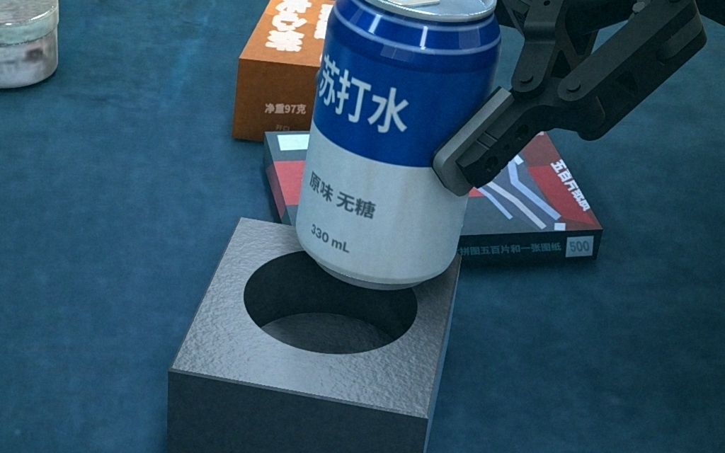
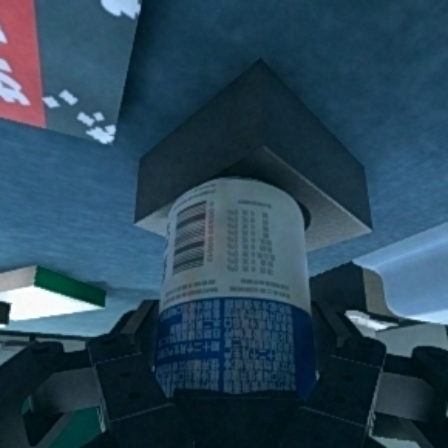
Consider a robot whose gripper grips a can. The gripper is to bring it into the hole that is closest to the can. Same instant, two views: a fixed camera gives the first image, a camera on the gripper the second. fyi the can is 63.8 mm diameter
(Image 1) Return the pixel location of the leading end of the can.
(372, 257)
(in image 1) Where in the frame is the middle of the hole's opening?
(330, 299)
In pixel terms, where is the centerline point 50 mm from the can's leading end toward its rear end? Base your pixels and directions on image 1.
(393, 145)
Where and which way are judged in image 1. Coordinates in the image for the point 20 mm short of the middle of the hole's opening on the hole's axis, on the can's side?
(334, 256)
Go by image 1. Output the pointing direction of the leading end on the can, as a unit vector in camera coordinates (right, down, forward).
[-0.16, 0.86, 0.49]
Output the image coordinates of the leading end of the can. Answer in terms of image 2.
(235, 209)
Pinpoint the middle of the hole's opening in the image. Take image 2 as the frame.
(250, 225)
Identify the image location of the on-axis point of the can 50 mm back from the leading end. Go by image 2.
(234, 306)
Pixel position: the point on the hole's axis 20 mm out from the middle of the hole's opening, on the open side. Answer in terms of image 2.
(251, 258)
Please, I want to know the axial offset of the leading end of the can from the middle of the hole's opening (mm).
5.1 mm
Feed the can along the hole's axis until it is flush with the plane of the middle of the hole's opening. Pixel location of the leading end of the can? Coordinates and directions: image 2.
(234, 200)
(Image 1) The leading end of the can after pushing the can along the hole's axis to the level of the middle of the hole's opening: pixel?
(370, 267)
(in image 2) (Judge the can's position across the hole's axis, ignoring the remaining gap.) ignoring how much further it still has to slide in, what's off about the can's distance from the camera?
it's too close
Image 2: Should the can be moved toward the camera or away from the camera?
away from the camera
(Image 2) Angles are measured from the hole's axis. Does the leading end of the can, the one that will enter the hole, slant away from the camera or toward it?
away
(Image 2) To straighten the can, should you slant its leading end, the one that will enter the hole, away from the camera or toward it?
toward
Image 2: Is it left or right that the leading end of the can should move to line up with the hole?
Right
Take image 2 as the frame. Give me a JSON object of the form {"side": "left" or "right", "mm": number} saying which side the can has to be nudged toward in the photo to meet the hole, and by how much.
{"side": "right", "mm": 7.8}
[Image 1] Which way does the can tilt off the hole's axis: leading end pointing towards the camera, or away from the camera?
Towards
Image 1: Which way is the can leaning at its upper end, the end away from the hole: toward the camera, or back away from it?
Back away from it
